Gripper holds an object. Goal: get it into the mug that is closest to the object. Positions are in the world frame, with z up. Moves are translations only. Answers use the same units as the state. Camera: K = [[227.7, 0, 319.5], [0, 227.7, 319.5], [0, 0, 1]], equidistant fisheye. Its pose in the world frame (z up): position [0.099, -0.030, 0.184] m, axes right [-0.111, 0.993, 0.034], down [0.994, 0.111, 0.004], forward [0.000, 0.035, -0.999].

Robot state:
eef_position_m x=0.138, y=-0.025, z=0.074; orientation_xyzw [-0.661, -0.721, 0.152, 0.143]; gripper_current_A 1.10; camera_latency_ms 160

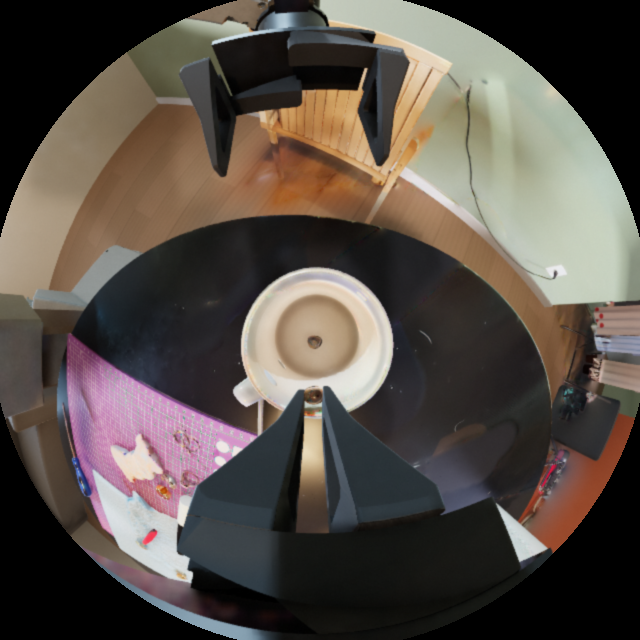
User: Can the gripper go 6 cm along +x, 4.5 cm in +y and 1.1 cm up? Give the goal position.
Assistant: x=0.198, y=0.020, z=0.085
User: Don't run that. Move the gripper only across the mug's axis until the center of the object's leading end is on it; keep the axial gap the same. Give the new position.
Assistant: x=0.115, y=-0.027, z=0.074
